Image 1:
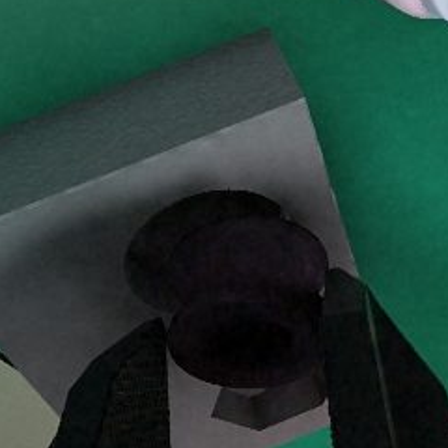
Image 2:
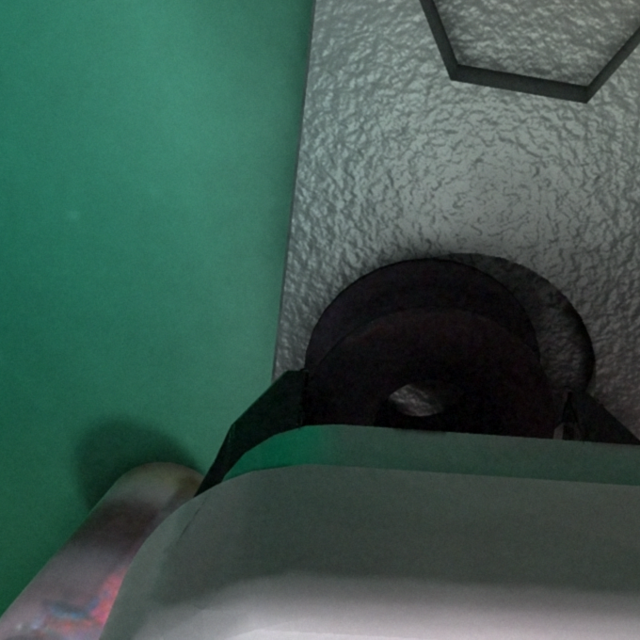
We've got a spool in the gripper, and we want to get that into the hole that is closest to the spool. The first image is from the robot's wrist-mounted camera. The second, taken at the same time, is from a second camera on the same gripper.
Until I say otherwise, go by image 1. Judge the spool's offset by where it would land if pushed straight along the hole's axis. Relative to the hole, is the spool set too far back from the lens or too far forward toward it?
Too far back from the lens, 1 mm.
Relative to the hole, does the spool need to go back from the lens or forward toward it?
Forward toward the lens, 1 mm.
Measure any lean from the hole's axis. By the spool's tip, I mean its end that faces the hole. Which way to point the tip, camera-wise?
Away from the camera.
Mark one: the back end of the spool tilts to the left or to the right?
left
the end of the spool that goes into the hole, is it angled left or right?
right
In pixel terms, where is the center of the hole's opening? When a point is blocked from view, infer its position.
(211, 255)
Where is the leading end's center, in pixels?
(248, 268)
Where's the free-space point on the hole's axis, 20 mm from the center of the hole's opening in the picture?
(233, 338)
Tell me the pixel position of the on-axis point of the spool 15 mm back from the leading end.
(252, 336)
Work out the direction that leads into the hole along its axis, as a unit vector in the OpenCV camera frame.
[-0.25, -0.54, 0.81]
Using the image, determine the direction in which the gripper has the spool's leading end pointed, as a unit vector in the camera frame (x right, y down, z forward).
[-0.05, -0.60, 0.80]
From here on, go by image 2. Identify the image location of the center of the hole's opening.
(468, 374)
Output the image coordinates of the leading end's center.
(422, 370)
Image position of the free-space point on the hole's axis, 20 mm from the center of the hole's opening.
(453, 443)
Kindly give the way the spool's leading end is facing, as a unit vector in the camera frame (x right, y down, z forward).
[-0.08, -0.39, 0.92]
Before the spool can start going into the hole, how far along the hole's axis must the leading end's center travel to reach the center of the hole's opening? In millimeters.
5 mm
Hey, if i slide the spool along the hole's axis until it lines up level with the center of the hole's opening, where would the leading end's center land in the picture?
(426, 354)
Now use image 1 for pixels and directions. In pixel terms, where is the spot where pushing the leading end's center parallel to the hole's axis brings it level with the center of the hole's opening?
(242, 249)
